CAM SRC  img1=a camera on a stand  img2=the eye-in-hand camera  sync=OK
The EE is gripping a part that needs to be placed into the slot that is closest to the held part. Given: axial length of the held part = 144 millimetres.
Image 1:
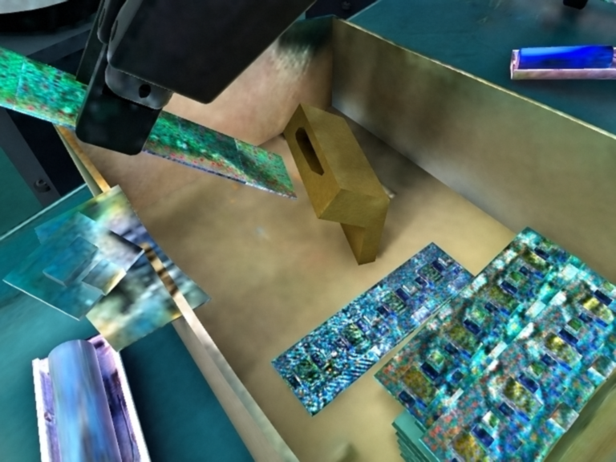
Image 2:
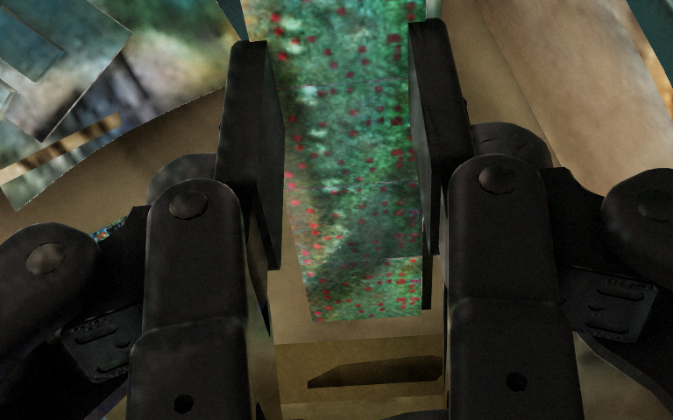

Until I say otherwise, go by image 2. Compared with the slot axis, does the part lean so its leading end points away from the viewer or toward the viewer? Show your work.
If it were straight, the part would be seen about 38° from end-on
It's seen about 31° from end-on
Its rear end leans 38 - 31 = 7° toward the viewer, so its leading end points away from the viewer
So: Away
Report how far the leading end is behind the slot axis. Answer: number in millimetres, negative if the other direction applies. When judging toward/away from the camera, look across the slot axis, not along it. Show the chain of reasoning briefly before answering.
Image 2: leading end at (371, 312), slot at (376, 371)
Image 1: leading end at (286, 177), slot at (308, 152)
Let g be the gap along the axis, d the offset away from image 2's camera, and s the offset to the right in image 2
s ≈ -0.1 mm
In image 2 it looks 16.2 mm out along the axis: 0.54 g + 0.84 d = 16.2
In image 1 it looks 7.3 mm out along the axis: 0.85 g + 0.27 d + 0.45 s = 7.3
Solving: g = 3.2 mm, d = 17.3 mm
So: 17.3
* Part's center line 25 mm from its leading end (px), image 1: (243, 162)
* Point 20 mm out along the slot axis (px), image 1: (272, 142)
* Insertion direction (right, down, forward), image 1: [0.82, 0.13, 0.56]
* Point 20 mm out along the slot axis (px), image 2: (373, 326)
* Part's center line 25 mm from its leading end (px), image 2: (366, 261)
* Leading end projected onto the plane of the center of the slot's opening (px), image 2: (372, 319)
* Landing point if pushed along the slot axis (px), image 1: (291, 178)
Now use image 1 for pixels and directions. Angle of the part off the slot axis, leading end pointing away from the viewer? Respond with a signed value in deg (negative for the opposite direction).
4
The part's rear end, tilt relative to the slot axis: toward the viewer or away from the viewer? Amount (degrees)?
4° toward
